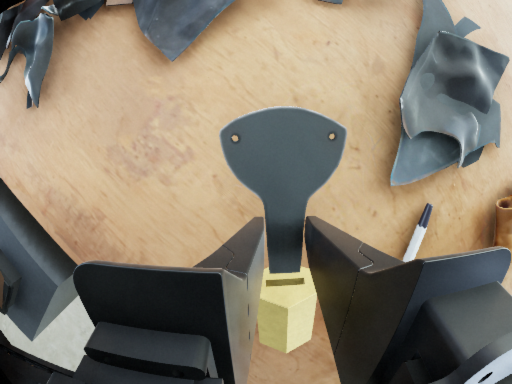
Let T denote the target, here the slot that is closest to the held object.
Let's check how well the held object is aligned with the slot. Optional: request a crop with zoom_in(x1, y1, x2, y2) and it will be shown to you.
zoom_in(180, 150, 370, 340)
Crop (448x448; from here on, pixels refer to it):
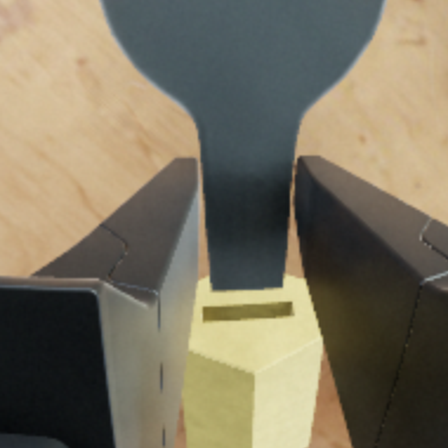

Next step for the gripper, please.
Tilt the held object's back end 5 degrees closer to the camera, pivoting on its leading end. Shift the held object 5 mm farther from the camera. Then guide it straight in.

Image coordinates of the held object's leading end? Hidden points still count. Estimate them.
(246, 288)

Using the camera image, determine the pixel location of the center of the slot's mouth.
(248, 311)

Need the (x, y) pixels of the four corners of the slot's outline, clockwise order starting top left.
(202, 306), (292, 301), (295, 316), (202, 322)

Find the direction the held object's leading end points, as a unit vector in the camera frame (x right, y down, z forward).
[0.05, 0.94, 0.35]

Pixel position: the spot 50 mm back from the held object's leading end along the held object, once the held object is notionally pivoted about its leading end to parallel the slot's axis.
(244, 48)

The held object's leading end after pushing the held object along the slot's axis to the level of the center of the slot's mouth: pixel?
(246, 327)
